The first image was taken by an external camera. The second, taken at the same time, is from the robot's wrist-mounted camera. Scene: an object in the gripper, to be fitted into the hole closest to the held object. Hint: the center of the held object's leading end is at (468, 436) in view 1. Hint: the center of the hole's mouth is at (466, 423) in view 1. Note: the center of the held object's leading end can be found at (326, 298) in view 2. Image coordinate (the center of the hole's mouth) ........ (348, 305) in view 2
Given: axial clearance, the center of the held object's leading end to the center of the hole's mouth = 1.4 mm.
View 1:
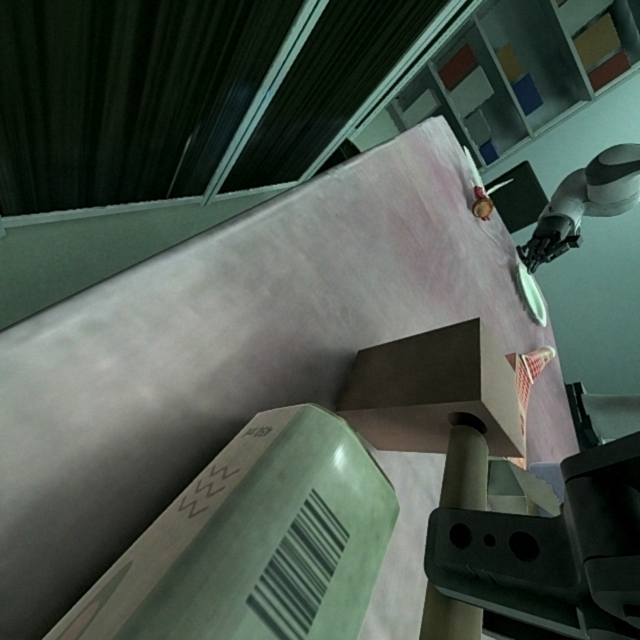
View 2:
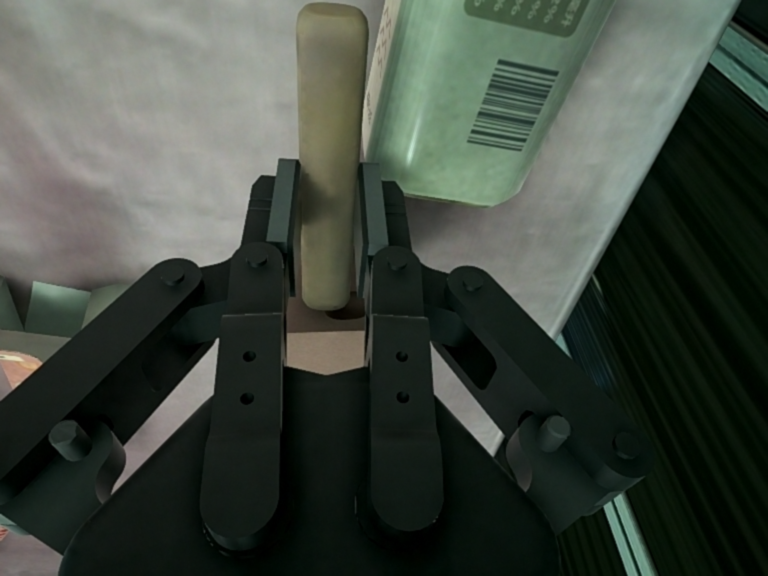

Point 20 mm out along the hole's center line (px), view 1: (465, 468)
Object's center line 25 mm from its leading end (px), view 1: (463, 490)
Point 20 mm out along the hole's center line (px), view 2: (344, 268)
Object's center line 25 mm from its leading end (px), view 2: (327, 249)
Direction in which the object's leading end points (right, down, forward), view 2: [-0.10, 0.69, 0.72]
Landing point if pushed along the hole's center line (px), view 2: (326, 300)
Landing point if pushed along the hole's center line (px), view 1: (468, 433)
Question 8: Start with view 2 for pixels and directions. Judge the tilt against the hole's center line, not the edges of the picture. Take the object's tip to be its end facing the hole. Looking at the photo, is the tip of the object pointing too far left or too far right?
It's pointing too far left.
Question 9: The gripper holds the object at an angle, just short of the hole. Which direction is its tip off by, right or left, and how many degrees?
Left, 7 degrees
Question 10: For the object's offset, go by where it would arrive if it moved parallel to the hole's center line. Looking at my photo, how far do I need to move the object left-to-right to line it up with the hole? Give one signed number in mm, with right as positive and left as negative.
+8.1 mm
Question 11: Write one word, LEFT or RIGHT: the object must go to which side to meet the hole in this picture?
RIGHT
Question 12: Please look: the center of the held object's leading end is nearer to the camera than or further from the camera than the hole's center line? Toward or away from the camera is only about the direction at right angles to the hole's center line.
Further
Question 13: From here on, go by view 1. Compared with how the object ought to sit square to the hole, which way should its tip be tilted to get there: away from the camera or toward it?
Toward it
